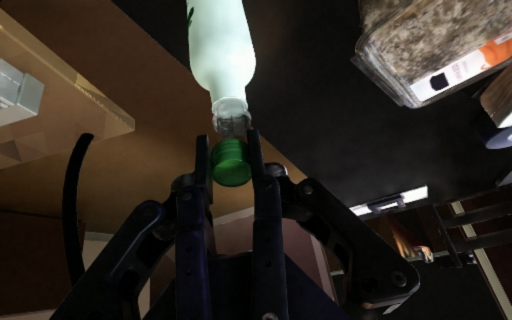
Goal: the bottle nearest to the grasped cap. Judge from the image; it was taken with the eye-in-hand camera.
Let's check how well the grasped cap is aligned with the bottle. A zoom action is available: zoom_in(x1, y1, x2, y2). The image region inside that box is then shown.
zoom_in(180, 90, 280, 190)
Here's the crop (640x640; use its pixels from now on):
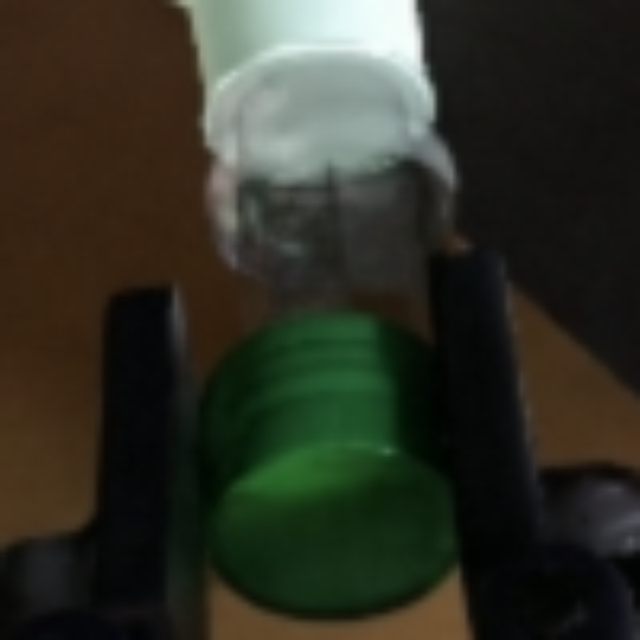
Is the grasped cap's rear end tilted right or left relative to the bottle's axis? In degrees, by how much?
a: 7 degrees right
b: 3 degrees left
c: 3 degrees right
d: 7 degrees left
b
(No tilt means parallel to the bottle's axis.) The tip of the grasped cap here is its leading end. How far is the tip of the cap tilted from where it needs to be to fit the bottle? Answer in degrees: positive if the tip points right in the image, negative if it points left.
+3°
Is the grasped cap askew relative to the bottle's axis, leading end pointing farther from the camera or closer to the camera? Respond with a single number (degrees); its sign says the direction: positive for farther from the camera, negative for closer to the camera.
+17
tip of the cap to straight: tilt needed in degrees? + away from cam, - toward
-17°
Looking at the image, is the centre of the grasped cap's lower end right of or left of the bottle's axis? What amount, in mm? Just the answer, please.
left, 3.0 mm
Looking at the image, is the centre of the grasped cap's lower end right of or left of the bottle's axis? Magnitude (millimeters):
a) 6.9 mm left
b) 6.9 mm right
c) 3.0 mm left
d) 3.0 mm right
c
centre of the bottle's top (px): (352, 339)
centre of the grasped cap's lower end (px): (330, 405)
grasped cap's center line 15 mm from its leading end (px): (337, 521)
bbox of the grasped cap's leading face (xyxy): [199, 305, 460, 494]
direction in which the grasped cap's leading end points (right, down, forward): [-0.10, -0.72, 0.68]
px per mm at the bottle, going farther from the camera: 5.1
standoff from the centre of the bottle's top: 6.9 mm
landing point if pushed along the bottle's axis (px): (322, 343)
